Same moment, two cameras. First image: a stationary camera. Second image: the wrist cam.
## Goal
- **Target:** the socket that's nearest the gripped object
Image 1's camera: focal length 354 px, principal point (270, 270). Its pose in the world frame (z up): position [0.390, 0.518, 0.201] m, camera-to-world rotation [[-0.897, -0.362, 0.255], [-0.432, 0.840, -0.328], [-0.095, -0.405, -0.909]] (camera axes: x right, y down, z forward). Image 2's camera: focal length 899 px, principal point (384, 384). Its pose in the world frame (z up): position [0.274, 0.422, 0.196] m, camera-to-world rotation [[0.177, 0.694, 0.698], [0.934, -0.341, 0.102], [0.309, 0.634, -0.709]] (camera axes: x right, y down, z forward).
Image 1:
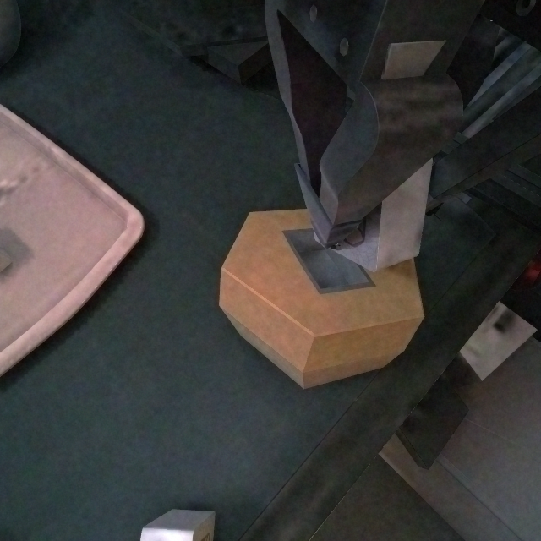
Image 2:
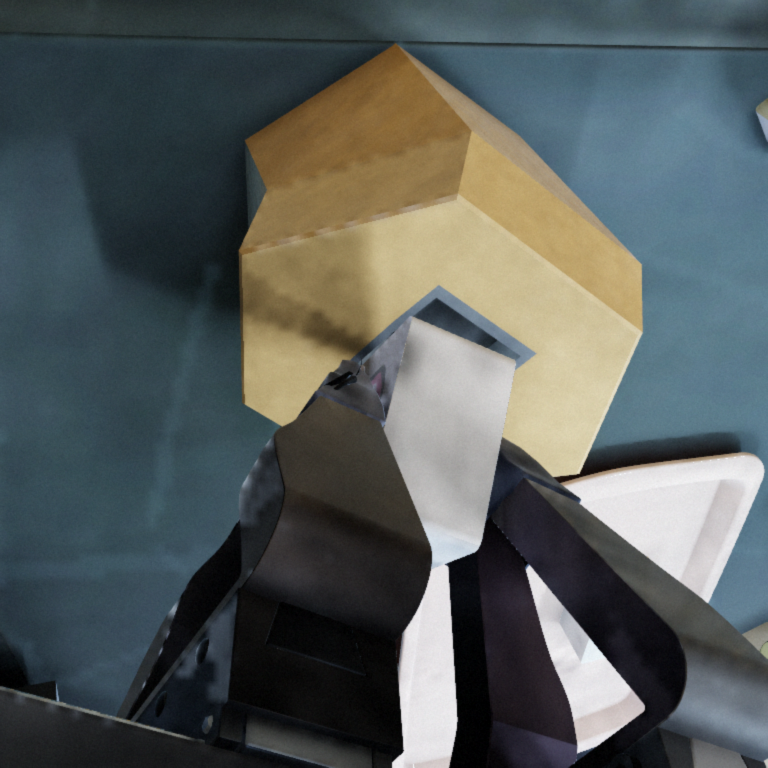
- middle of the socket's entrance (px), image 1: (325, 256)
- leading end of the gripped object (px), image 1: (362, 248)
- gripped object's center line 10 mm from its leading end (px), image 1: (364, 224)
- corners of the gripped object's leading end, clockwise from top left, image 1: (314, 240), (352, 228), (418, 257), (375, 273)
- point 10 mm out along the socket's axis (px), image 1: (331, 237)
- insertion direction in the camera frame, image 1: [-0.13, 0.76, 0.64]
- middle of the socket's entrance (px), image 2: (422, 373)
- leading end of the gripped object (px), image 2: (424, 371)
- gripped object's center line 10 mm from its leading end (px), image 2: (412, 416)
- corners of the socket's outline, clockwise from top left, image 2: (330, 387), (434, 296), (522, 357), (411, 437)
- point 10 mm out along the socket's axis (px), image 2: (414, 407)
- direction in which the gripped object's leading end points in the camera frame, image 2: [0.23, -0.87, 0.44]
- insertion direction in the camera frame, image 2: [0.18, -0.72, 0.67]
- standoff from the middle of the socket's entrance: 13.4 mm
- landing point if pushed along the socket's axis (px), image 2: (433, 325)
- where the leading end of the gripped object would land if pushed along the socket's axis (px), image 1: (353, 273)
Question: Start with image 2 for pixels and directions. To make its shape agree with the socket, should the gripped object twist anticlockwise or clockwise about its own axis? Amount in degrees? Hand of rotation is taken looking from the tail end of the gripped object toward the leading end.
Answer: 10° clockwise
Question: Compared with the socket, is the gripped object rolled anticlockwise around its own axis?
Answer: yes
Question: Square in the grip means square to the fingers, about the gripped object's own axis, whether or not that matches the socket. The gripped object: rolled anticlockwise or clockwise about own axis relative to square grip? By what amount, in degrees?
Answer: 7° anticlockwise
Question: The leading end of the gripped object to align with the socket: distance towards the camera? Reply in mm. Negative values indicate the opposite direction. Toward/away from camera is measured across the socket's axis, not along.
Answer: -14.8
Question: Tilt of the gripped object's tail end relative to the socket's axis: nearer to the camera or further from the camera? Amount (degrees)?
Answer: 16° further
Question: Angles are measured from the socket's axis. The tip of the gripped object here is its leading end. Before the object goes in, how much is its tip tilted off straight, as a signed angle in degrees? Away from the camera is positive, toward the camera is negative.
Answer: -16°
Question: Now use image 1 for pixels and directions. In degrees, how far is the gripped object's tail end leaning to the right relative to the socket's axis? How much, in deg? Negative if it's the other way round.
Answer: -14
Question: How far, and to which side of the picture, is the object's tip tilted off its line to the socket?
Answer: 14° to the right
